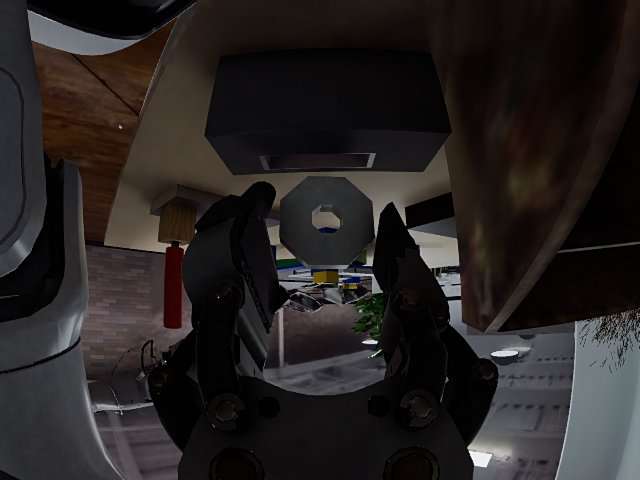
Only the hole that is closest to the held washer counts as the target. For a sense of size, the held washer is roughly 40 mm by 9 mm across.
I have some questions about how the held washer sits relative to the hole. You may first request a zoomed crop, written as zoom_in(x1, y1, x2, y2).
zoom_in(210, 120, 390, 300)
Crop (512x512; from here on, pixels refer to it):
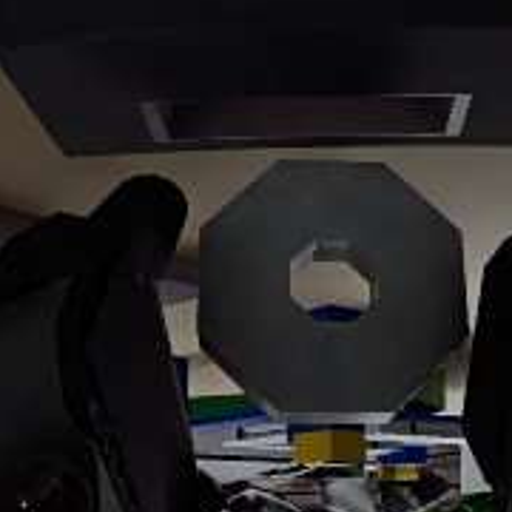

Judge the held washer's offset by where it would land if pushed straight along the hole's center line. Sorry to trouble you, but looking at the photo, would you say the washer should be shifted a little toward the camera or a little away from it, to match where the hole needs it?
toward

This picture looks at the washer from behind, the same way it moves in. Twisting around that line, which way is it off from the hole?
Clockwise.

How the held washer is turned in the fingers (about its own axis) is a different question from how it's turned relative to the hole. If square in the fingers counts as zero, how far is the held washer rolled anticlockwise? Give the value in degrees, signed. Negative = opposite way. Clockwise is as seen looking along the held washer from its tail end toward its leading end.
-6

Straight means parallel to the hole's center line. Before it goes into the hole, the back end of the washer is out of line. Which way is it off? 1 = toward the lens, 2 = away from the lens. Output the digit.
1

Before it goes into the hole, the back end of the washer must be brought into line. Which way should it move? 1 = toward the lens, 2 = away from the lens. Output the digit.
2

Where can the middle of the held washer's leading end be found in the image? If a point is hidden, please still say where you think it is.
(328, 172)

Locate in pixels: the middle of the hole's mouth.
(305, 117)

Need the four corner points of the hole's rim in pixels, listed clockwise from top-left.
(154, 103), (455, 96), (444, 133), (169, 140)

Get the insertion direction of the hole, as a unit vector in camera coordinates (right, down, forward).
[-0.01, -0.98, 0.20]

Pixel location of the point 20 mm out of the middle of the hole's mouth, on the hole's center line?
(307, 241)

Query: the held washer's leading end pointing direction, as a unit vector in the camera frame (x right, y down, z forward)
[-0.01, -0.96, 0.28]

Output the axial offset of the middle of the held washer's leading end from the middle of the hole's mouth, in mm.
5.1 mm

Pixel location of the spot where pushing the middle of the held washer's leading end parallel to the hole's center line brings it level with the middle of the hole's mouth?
(328, 144)

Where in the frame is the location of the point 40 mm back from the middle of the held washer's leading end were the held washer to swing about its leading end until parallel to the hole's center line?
(333, 422)
